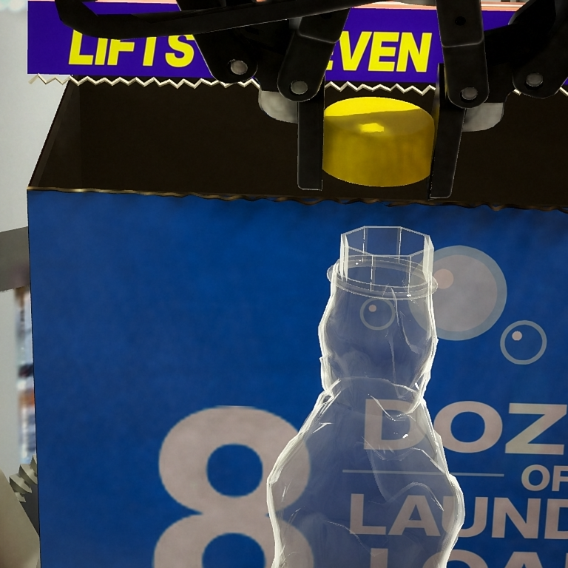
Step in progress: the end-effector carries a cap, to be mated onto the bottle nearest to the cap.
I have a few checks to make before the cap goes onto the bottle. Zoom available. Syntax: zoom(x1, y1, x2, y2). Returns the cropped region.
zoom(220, 100, 460, 340)
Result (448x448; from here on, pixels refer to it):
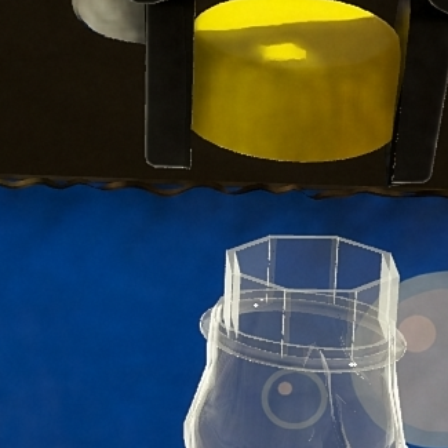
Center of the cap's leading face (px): [290, 119]
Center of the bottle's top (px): [312, 262]
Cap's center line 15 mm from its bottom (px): [295, 34]
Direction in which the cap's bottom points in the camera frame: [-0.03, 0.88, 0.48]
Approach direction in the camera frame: [-0.04, 0.93, 0.36]
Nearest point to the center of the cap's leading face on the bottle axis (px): [322, 99]
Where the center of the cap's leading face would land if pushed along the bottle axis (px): [280, 285]
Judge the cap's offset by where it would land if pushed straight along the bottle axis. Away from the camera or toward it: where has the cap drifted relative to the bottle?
Toward it
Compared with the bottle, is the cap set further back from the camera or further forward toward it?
Further forward
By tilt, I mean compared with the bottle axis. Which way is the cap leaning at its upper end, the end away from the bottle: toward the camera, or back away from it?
Toward the camera
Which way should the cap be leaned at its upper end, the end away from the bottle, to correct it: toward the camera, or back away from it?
Back away from it
